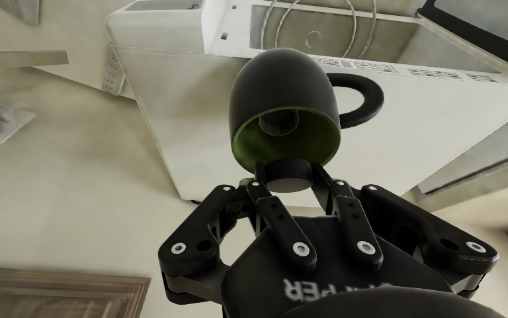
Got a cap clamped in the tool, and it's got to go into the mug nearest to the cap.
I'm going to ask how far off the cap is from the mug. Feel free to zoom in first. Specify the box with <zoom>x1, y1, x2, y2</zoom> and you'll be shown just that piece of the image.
<zoom>190, 80, 410, 300</zoom>
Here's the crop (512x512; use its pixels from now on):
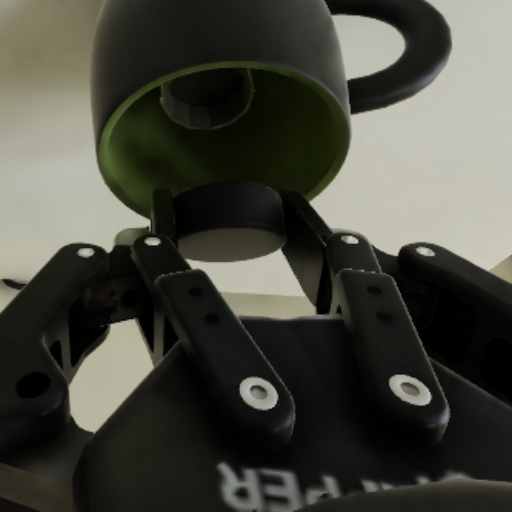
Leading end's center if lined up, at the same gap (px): [221, 175]
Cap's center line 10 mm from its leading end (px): [225, 228]
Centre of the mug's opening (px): [219, 163]
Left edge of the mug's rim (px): [108, 176]

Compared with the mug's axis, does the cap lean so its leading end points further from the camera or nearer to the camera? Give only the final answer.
Nearer

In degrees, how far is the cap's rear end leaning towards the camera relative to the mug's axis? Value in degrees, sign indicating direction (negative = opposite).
-12.8
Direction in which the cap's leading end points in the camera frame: [0.00, -0.90, 0.44]

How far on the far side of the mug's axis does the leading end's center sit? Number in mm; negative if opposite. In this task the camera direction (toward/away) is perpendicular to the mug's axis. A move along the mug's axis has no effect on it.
17

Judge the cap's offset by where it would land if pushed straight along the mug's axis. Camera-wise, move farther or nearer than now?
Nearer
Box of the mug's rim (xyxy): [105, 67, 340, 226]
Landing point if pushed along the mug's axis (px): [221, 192]
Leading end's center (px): [223, 204]
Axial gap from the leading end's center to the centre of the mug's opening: 6 mm
